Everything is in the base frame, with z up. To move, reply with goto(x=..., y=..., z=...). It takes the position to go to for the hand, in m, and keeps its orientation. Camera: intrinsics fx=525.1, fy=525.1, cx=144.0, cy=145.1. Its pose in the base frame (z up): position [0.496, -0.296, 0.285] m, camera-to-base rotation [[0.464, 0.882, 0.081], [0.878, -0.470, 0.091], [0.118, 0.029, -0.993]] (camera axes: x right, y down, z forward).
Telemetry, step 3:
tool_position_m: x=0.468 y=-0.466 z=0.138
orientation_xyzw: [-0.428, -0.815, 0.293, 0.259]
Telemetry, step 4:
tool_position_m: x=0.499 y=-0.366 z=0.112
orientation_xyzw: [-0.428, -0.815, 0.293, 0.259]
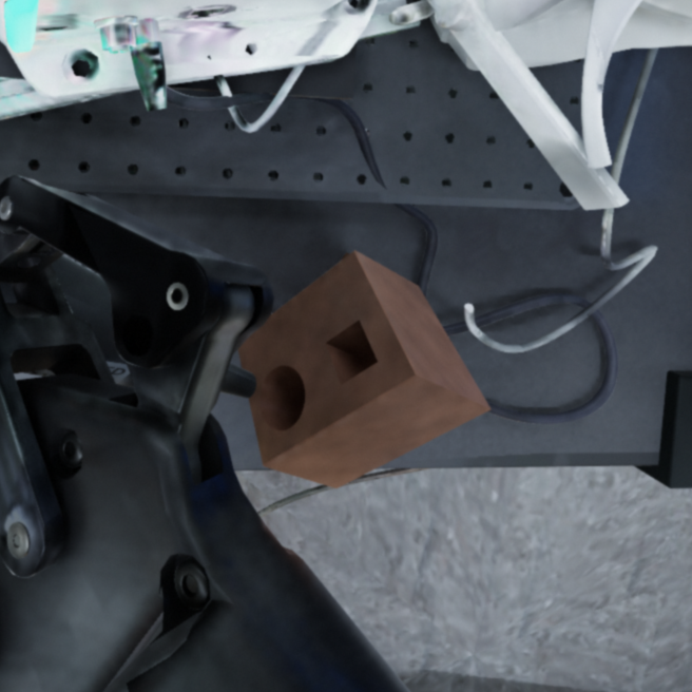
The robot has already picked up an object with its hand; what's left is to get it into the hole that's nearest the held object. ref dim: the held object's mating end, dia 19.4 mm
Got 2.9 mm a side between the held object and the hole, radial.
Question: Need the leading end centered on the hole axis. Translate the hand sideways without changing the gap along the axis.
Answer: goto(x=0.499, y=-0.364, z=0.115)
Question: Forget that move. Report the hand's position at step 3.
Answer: x=0.468 y=-0.466 z=0.138
